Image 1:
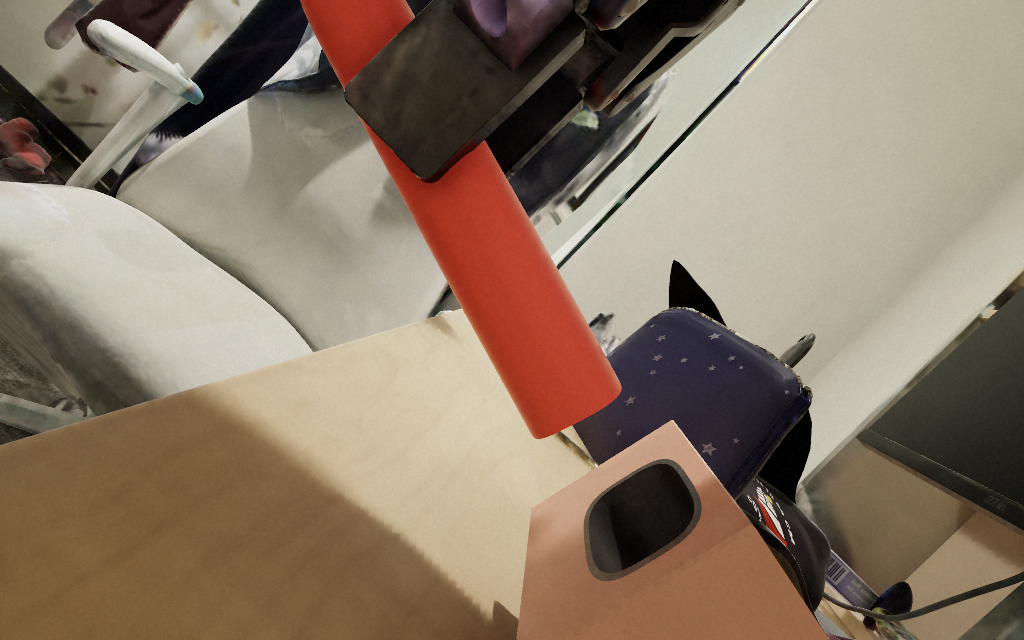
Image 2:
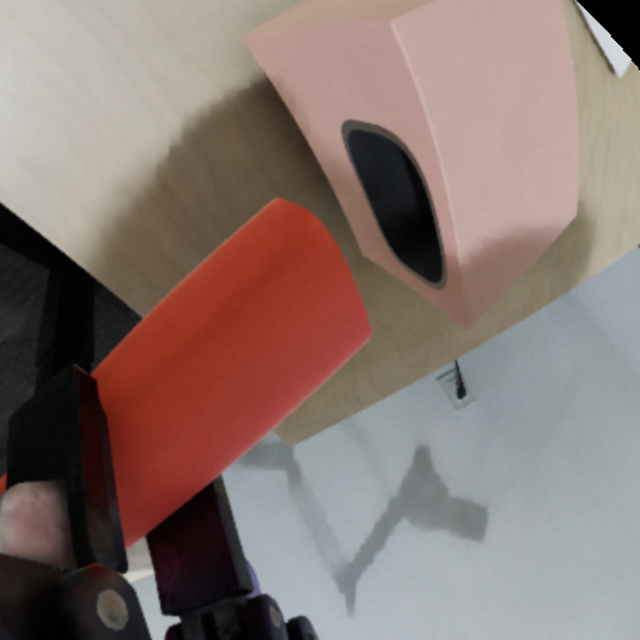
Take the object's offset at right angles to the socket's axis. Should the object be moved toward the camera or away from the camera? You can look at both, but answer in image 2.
away from the camera
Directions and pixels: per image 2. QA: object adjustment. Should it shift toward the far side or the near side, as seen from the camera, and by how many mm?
Far side, 2.2 mm
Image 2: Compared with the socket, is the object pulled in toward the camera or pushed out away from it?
Pulled in
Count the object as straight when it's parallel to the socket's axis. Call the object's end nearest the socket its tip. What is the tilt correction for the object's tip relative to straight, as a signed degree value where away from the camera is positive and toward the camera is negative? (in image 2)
-4.6°
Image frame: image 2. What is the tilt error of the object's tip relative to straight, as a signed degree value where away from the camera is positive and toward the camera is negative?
+4.6°
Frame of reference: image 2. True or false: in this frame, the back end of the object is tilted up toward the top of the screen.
False
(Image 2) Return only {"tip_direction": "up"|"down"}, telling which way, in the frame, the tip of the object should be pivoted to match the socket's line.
{"tip_direction": "down"}
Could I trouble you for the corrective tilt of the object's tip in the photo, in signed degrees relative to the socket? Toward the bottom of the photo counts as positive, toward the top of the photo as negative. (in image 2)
+1.9°
